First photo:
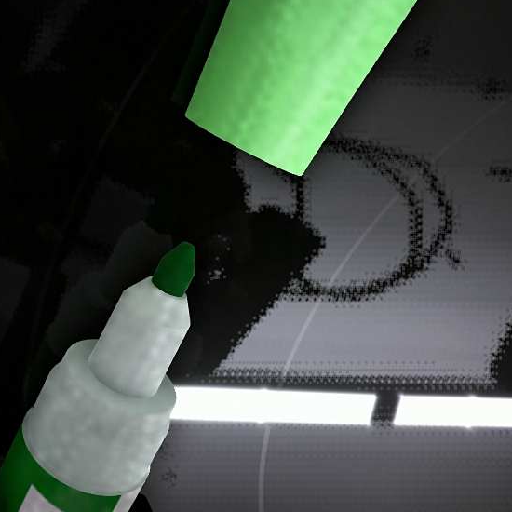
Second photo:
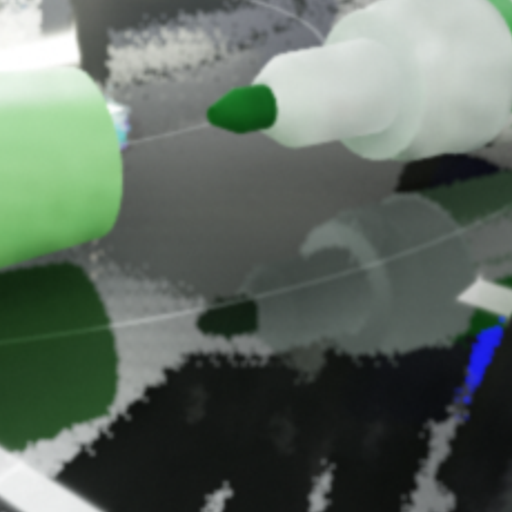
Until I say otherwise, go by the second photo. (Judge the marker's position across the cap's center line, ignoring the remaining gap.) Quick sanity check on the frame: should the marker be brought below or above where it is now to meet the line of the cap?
Below

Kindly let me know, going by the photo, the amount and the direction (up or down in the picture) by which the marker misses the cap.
Up, 1.4 mm

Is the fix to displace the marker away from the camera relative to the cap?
Yes

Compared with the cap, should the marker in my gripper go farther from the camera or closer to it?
It should go farther from the camera.
